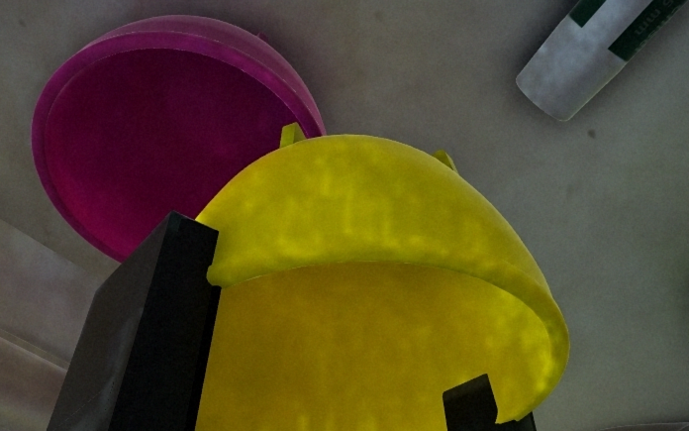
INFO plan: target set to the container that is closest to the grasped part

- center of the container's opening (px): (184, 182)
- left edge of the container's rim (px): (42, 154)
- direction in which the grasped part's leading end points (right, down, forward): [-0.03, -0.73, 0.68]
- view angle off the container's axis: 37°
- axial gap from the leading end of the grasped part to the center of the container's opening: 11.9 mm
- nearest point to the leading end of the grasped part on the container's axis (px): (170, 218)
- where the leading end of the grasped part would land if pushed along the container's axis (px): (341, 179)
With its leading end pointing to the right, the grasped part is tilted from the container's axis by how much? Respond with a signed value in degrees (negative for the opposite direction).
-4
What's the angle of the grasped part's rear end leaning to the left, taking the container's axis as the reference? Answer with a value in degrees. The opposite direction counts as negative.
-4
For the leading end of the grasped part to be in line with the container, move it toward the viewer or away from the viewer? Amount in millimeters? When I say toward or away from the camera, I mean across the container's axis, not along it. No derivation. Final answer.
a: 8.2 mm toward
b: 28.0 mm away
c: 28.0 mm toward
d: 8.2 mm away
d
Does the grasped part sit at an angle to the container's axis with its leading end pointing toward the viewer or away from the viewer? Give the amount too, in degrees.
toward, 6°
